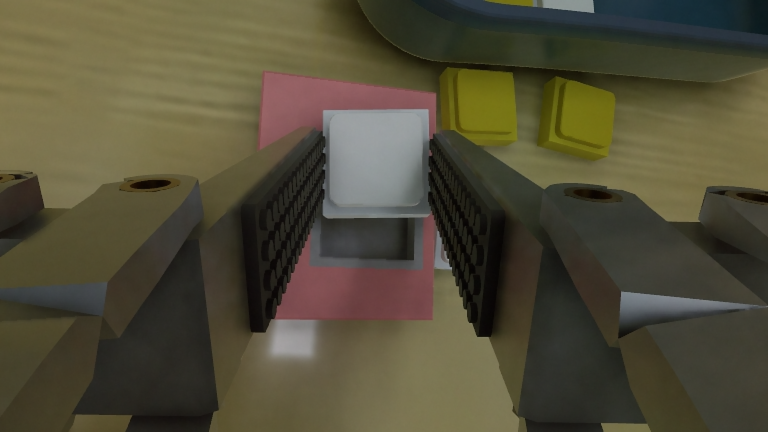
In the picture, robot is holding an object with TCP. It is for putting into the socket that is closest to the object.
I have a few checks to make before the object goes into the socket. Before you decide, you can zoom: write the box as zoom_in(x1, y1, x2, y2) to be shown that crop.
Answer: zoom_in(190, 40, 460, 310)
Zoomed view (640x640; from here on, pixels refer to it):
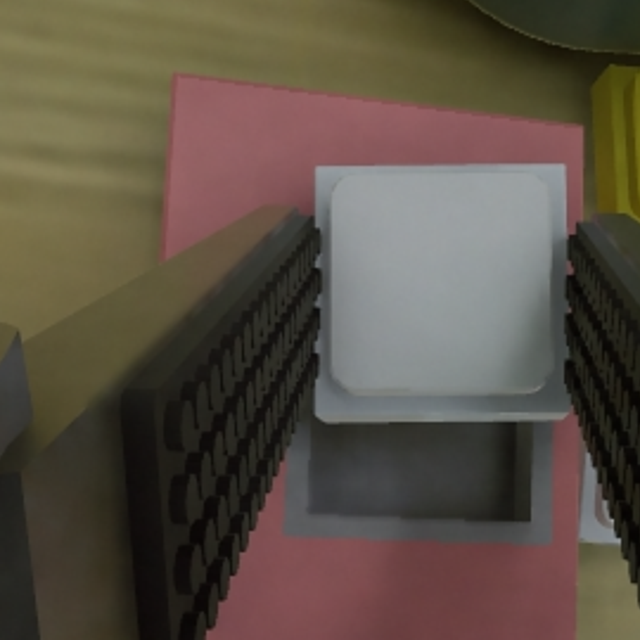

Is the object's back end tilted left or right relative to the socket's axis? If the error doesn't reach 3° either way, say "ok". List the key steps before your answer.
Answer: Leading end at (442, 303)
10 mm back along its center line: (441, 286)
If it were straight, that would be at (460, 285)
The difference has a component of 18.5 px left
At about 7.97 px/mm, that's 18.5 / 7.97 = 2.3 mm
Its back end leans asin(2.3 / 10) = 13° that way, so its leading end points right
Final answer: Left

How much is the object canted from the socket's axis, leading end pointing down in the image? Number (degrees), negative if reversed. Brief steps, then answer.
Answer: Leading end at (442, 303)
10 mm back along its center line: (441, 286)
If it were straight, that would be at (460, 285)
The difference has a component of 1.7 px down in the image
At about 7.99 px/mm, that's 1.7 / 7.99 = 0.2 mm
Its back end leans asin(0.2 / 10) = 1° that way, so its leading end points up in the image
Final answer: -1

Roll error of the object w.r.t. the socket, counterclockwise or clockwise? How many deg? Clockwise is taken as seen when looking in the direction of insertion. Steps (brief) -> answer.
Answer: Across its leading end, its midline runs from (323, 305) to (560, 302)
Matched to the socket, that would run from (323, 299) to (560, 307)
So it's rolled about 3° counterclockwise
Final answer: 3° counterclockwise

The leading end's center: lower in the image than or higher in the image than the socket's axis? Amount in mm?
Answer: 11.7 mm higher

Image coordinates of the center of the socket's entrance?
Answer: (425, 405)

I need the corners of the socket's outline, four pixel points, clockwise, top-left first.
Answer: (317, 285), (535, 304), (530, 522), (306, 514)

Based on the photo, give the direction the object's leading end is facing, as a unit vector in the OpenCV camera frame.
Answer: [-0.01, 0.10, 0.99]

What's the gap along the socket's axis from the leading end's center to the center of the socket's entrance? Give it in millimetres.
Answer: Hard to tell when looking along the axis: about 7 to 23 mm. A look from the side would help.

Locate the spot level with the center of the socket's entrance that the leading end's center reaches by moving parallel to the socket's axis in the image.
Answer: (421, 324)
